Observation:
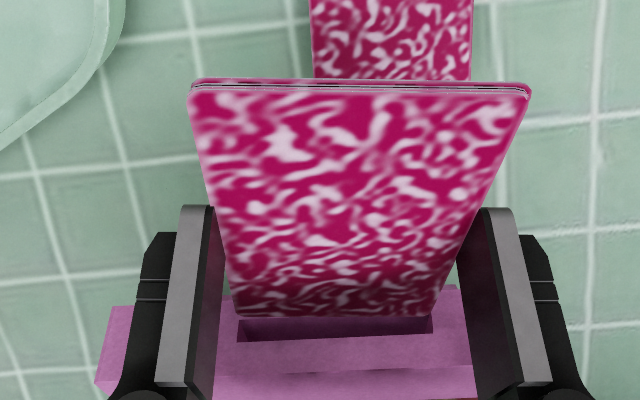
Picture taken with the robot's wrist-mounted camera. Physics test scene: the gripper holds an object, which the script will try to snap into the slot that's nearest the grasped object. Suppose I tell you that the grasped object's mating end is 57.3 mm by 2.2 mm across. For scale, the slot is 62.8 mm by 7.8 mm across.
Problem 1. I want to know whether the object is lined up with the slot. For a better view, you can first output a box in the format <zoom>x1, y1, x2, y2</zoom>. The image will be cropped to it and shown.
<zoom>100, 20, 480, 400</zoom>
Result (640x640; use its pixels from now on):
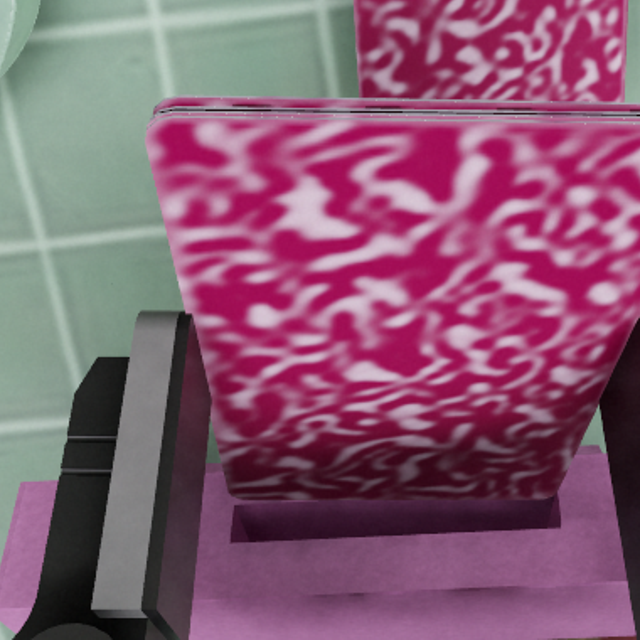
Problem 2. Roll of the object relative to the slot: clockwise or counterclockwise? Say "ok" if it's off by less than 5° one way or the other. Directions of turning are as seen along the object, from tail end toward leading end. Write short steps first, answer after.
Across its leading end, its midline runs from [234, 494] to [550, 494]
Matched to the slot, that would run from [234, 496] to [549, 493]
So it's rolled about 1° clockwise
Answer: ok
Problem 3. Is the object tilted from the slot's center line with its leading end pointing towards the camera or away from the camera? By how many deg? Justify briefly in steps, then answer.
Leading end at [393, 494]
50 mm back along its center line: [413, 334]
If it were straight, that would be at [378, 328]
The difference has a component of 7.6 px towards the camera
At about 6.19 px/mm, that's 7.6 / 6.19 = 1.2 mm
Its tail end leans asin(1.2 / 50) = 1° that way, so its leading end points away from the camera
Answer: 1° away
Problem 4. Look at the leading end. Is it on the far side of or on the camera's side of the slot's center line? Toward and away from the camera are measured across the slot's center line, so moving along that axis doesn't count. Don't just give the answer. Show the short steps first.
Leading end at [393, 494], slot at [394, 516]
Gap along the axis ≈ 13.9 mm
Pushed straight in, it lands at [396, 527]
Its miss has a component of 11.0 px towards the camera
Scale that way ≈ 4.97 px/mm
Offset = 11.0 / 4.97 = 2.2 mm
Answer: camera's side
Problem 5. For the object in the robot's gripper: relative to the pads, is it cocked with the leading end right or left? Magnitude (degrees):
0°
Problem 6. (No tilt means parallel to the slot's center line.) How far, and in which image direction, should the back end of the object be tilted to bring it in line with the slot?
5° to the left
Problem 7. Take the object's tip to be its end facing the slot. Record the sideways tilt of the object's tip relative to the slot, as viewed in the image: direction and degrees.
Left, 5°
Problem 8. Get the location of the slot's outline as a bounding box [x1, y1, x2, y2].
[229, 489, 563, 543]
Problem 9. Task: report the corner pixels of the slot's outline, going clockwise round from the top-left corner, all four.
[232, 505], [557, 489], [563, 527], [229, 543]
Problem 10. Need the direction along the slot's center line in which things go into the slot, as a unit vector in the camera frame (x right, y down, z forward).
[0.06, 0.61, 0.79]
